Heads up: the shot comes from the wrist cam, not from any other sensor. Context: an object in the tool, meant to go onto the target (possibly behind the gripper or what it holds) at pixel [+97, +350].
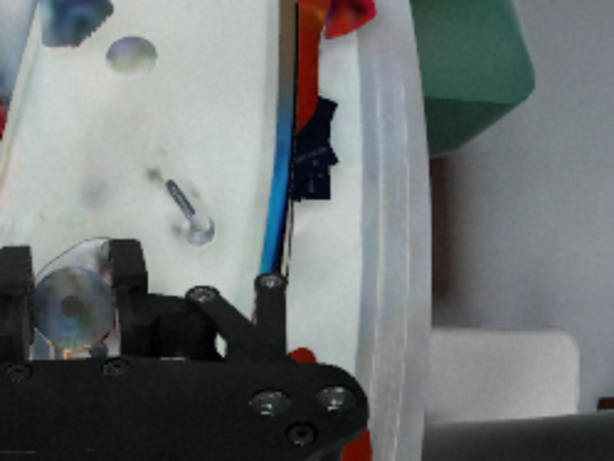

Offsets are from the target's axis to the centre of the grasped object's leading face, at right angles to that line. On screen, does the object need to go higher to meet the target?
No
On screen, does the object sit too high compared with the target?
Yes
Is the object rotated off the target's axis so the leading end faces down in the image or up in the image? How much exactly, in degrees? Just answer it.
up, 1°
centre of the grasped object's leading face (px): [74, 313]
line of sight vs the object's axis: 8°
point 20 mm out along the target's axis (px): [87, 344]
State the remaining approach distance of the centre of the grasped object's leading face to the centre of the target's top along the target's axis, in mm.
Hard to tell when looking along the axis: roughly 10 to 29 mm. A look from the side would help.
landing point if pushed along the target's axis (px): [88, 325]
